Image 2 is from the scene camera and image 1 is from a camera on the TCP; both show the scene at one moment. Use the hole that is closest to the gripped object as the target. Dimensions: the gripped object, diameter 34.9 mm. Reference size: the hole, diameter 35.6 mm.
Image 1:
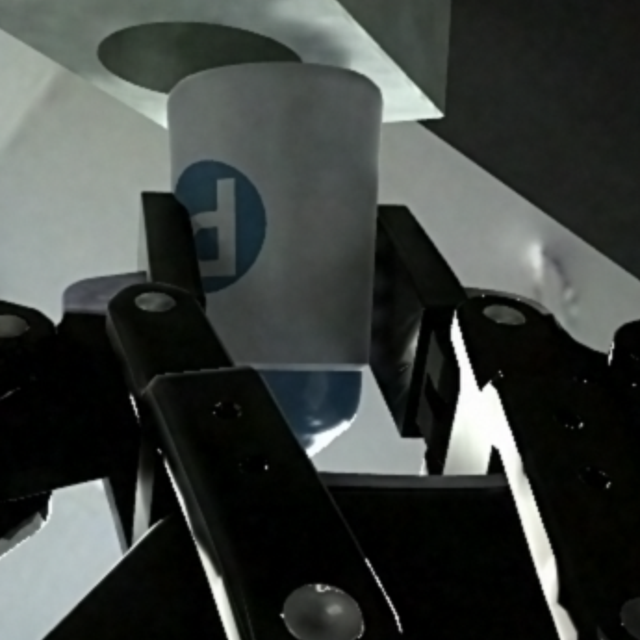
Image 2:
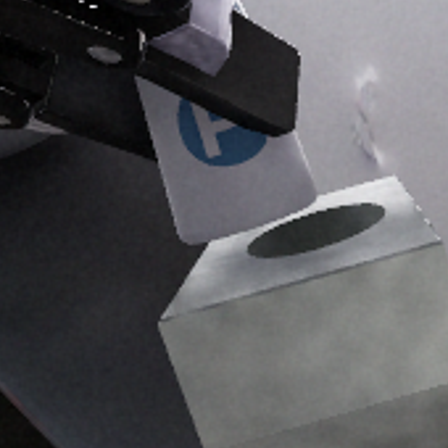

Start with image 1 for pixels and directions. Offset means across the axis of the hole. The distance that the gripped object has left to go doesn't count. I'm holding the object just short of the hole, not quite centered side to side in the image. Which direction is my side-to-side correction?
Leftward.
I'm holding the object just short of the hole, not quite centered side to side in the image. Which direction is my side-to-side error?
Rightward.
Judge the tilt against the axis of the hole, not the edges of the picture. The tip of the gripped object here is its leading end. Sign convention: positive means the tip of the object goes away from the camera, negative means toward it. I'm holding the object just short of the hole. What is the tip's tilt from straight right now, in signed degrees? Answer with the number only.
-5
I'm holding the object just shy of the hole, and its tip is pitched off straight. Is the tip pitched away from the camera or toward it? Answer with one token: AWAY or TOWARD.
TOWARD
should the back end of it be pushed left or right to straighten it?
left
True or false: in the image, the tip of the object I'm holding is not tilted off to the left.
False
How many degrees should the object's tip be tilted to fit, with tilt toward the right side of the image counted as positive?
5°
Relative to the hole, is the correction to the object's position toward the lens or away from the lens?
Away from the lens
